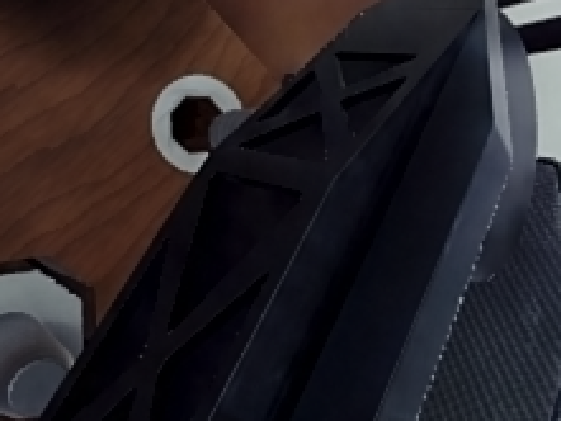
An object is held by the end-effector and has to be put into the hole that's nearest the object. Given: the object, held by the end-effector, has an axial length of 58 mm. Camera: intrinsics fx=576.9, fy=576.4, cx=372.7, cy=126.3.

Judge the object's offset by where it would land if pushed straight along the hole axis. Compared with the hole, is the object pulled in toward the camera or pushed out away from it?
Pushed out
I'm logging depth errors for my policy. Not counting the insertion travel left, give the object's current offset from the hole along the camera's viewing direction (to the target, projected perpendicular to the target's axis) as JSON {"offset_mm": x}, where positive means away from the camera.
{"offset_mm": 2}
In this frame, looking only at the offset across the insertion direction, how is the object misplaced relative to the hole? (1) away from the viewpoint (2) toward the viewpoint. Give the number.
1
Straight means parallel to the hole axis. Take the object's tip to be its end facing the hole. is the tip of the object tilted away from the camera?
no
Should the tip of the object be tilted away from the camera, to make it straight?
Yes
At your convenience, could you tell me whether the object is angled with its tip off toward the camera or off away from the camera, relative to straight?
Toward
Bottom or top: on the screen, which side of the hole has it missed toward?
bottom
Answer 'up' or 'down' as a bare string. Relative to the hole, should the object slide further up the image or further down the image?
up
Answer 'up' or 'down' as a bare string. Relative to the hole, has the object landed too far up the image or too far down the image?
down
